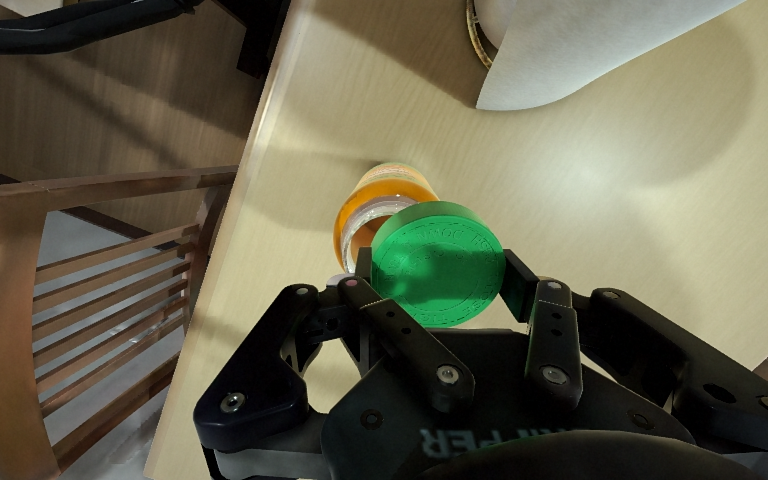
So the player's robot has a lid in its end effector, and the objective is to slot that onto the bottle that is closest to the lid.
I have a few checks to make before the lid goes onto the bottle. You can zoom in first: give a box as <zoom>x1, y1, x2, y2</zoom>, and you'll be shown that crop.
<zoom>300, 130, 590, 420</zoom>
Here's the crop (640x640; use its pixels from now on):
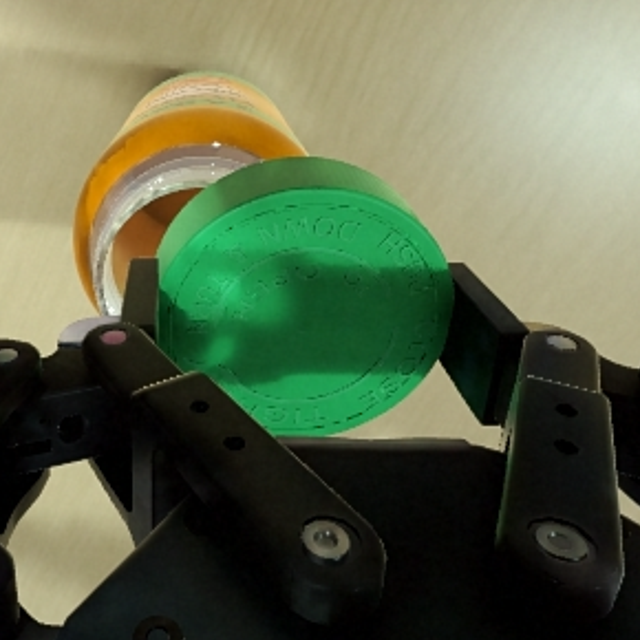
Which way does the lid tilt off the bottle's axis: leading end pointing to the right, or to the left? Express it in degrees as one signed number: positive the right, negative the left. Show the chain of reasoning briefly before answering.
Leading end at (289, 287)
10 mm back along its center line: (296, 309)
If it were straight, that would be at (295, 303)
The difference has a component of 0.9 px to the right
At about 4.21 px/mm, that's 0.9 / 4.21 = 0.2 mm
Its back end leans asin(0.2 / 10) = 1° that way, so its leading end points to the left
Answer: -1
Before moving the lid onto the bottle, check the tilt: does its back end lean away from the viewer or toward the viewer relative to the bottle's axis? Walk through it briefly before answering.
If it were straight, the lid would be seen about 24° from end-on
It's seen about 33° from end-on
Its back end leans 33 - 24 = 9° away from the viewer, so its leading end points toward the viewer
Answer: away
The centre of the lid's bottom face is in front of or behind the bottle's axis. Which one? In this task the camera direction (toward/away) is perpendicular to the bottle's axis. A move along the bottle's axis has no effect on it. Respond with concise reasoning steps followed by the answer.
Leading end at (289, 287), bottle at (204, 287)
Gap along the axis ≈ 16.8 mm
Pushed straight on, it lands at (281, 263)
Its miss has a component of 10.4 px toward the viewer
Scale that way ≈ 3.31 px/mm
Offset = 10.4 / 3.31 = 3.1 mm
Answer: in front
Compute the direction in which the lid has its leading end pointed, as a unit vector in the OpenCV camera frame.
[-0.03, -0.46, 0.89]
